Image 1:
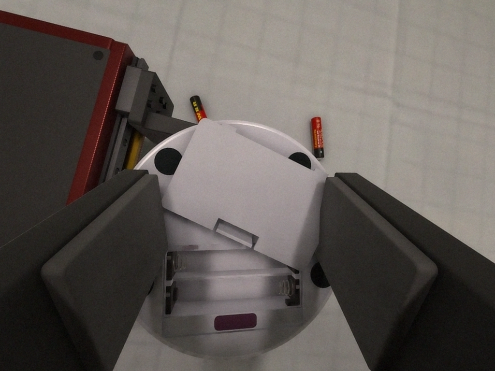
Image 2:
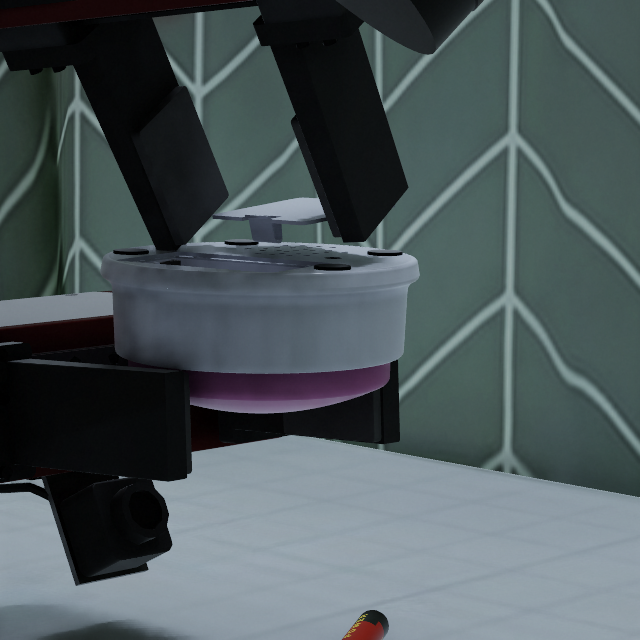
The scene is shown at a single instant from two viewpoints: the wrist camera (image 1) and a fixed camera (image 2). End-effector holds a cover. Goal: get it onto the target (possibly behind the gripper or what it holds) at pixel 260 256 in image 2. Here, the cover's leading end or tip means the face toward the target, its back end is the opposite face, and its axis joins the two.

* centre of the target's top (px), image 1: x=236, y=235
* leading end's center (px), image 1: x=237, y=226
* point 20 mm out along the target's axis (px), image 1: x=244, y=247
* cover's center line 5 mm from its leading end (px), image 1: x=237, y=229
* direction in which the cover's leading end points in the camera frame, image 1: [-0.05, -0.03, 1.00]
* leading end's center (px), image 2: x=267, y=242
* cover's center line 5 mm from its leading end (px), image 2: x=265, y=224
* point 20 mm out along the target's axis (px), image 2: x=262, y=183
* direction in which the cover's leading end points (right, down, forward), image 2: [0.12, 0.98, 0.16]
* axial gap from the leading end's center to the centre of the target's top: 3.6 mm
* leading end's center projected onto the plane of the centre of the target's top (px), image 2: x=267, y=255
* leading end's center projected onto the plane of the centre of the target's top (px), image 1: x=236, y=225

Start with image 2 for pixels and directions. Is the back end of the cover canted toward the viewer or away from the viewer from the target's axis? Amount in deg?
2 degrees toward

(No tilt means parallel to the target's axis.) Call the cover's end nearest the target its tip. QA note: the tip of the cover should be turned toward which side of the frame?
Left

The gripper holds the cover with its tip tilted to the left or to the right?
The tip is tilted to the right.

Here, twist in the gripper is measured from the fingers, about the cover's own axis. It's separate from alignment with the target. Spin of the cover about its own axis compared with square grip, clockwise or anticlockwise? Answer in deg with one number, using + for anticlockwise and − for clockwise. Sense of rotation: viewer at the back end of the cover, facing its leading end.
-25

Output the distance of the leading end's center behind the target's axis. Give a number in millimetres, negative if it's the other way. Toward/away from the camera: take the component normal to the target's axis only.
3.2

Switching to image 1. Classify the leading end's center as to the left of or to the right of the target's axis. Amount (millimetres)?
0.2 mm left
